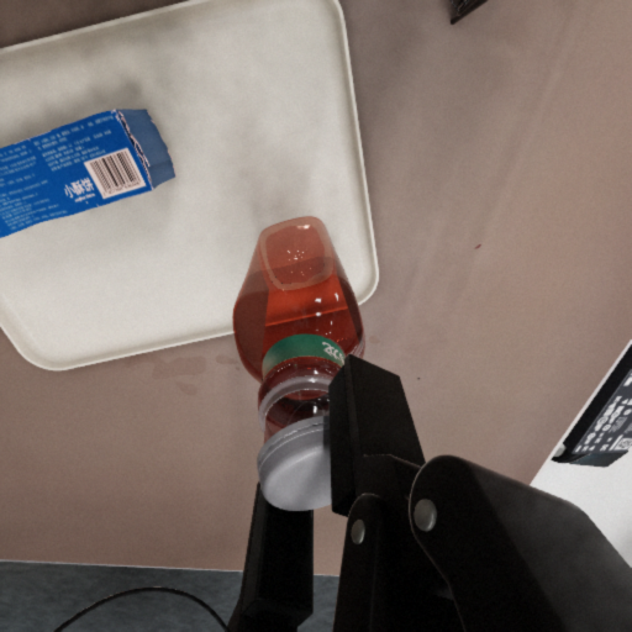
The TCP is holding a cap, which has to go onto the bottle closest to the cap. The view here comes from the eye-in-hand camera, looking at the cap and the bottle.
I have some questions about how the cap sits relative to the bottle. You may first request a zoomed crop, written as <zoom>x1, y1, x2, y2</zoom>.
<zoom>270, 340, 450, 520</zoom>
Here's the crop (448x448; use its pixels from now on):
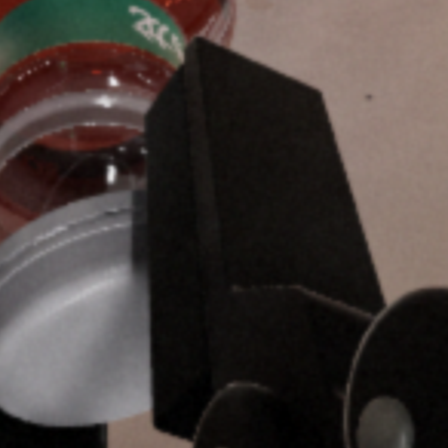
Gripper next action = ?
Tilt the cap's tail end 10° to the left and 10° toward the viewer, pivoting on its leading end. Move the cap 3.3 mm away from the viewer. Then slide it straight on.
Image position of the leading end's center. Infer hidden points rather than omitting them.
x=103, y=279
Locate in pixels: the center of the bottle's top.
x=98, y=258
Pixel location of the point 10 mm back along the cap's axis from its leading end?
x=120, y=342
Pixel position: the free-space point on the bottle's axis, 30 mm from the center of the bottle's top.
x=111, y=444
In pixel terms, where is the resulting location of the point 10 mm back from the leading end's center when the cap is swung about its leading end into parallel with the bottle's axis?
x=107, y=337
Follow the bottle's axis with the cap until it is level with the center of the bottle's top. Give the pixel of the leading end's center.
x=100, y=242
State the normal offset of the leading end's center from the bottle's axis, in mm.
3.4
